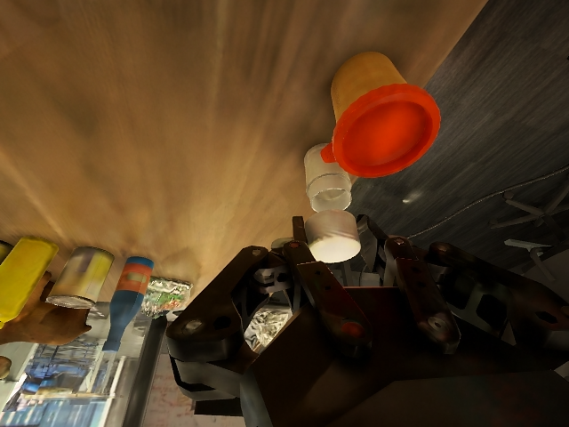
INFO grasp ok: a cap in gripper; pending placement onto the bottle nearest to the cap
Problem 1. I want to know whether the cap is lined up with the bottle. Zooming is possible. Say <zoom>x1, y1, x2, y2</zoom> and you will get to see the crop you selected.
<zoom>280, 150, 410, 280</zoom>
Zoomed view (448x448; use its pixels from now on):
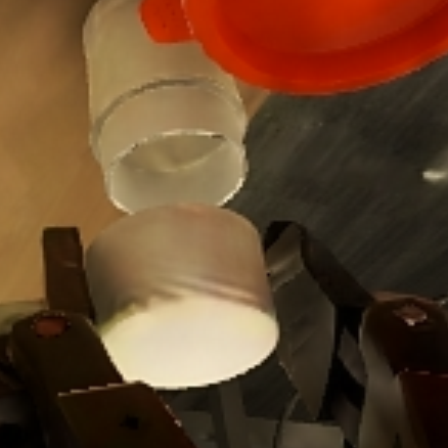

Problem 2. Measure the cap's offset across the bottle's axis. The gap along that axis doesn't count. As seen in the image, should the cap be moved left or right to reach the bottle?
Right

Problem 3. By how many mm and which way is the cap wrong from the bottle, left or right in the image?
3 mm left

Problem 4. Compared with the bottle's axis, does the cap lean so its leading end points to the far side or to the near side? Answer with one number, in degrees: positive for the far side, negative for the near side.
0

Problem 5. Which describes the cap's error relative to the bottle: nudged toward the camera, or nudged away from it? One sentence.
It's nudged toward the camera.

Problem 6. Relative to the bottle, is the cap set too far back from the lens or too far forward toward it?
Too far forward toward the lens, 5 mm.
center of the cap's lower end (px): (171,256)
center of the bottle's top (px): (176,178)
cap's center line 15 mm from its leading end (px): (182,325)
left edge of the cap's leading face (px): (84,269)
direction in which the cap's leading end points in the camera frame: [-0.02, -0.80, 0.60]
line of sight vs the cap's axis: 57°
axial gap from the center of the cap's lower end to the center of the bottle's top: 22 mm
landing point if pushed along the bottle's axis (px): (157,166)
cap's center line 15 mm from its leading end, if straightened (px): (182,325)
